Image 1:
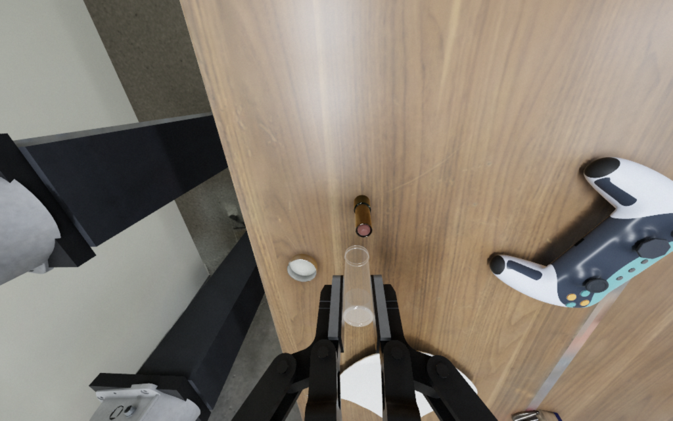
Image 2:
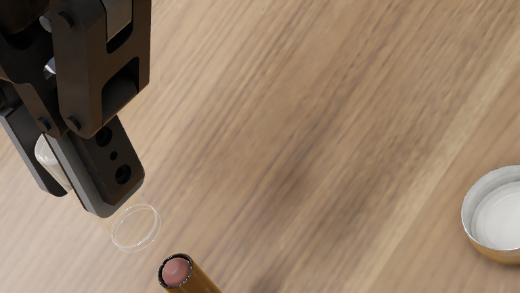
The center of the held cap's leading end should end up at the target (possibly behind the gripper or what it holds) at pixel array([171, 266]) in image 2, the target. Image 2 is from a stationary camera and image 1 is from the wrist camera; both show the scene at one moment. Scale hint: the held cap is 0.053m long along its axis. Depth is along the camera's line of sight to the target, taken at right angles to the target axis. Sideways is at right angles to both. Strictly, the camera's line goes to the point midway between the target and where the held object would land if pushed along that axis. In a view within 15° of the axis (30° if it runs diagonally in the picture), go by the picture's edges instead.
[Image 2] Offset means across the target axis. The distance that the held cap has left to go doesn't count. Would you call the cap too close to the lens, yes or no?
Yes
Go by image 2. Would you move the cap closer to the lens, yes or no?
No
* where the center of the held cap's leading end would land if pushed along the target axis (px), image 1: (356, 231)
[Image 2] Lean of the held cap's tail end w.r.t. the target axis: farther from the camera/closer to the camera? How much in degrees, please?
0°
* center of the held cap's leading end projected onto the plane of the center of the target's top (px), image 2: (181, 275)
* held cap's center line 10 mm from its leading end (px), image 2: (123, 214)
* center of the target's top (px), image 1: (364, 232)
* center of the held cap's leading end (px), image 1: (356, 254)
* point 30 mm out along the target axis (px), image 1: (365, 254)
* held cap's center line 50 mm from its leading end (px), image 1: (358, 313)
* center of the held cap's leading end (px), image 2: (138, 230)
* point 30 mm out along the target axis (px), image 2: (131, 223)
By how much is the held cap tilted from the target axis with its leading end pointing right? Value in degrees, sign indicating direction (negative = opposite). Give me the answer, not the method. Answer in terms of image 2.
-1
